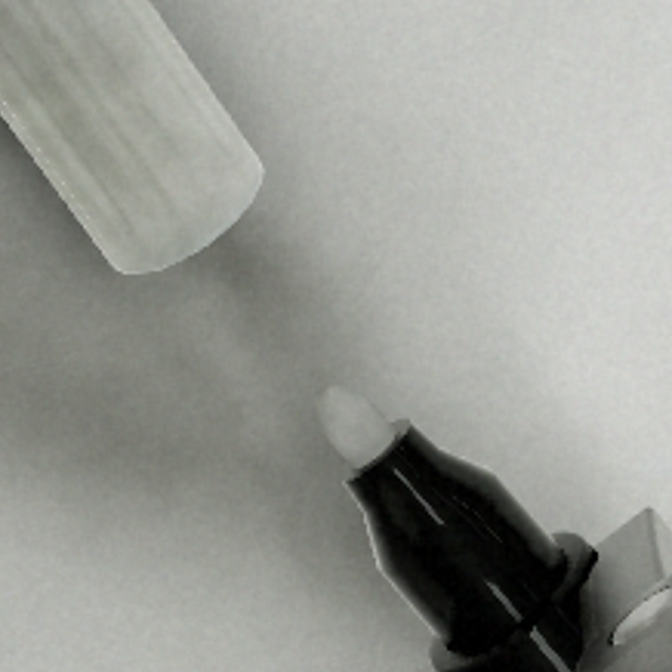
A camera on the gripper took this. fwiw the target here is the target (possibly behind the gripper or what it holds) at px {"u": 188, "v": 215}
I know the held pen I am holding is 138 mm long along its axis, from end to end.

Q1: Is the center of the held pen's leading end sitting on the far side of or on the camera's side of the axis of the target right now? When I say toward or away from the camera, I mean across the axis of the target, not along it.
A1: Camera's side

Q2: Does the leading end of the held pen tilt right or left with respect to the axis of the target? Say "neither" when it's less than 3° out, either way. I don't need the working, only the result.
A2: Left

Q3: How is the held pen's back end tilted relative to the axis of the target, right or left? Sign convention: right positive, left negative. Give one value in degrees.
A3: +5

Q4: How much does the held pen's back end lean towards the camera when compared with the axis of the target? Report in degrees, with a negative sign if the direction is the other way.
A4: +15

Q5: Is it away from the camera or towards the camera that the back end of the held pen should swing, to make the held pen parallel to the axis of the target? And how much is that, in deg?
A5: Away, 15°

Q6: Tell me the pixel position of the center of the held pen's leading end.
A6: [321, 388]

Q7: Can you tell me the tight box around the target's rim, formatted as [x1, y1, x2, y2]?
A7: [121, 164, 255, 269]

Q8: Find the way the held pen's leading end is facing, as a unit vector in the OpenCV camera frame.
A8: [-0.64, -0.74, -0.18]

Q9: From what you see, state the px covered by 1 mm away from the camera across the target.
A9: 5.4

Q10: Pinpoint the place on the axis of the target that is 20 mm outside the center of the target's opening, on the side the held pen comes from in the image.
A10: [326, 409]

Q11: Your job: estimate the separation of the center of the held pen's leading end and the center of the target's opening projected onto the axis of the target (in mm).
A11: 12.8 mm

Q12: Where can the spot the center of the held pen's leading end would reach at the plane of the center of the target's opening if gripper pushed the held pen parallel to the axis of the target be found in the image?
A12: [227, 256]

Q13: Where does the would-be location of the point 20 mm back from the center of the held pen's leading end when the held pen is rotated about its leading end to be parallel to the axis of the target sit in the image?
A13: [456, 577]
